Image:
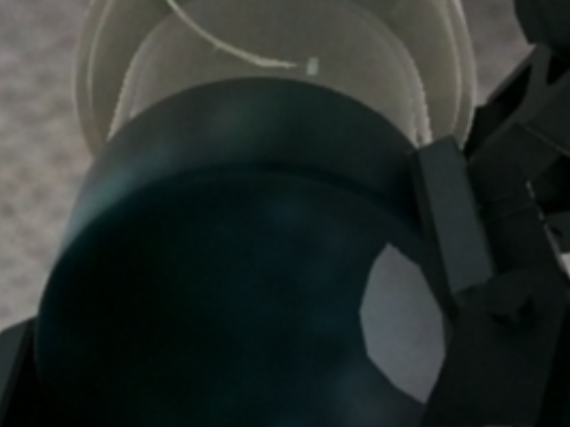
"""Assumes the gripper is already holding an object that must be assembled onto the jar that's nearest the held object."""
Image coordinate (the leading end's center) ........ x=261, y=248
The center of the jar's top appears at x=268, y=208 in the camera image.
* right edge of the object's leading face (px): x=447, y=256
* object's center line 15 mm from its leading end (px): x=258, y=304
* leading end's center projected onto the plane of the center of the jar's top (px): x=262, y=224
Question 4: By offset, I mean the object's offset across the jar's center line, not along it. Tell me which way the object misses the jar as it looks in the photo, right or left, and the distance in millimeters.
Left, 0.9 millimeters
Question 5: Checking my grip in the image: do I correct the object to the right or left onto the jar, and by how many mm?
Right, 0.9 mm
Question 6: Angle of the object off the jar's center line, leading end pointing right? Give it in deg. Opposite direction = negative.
-1
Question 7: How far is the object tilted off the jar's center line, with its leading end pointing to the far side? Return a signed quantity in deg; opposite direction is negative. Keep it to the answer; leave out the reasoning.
+7
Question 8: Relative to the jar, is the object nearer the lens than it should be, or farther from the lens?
Farther
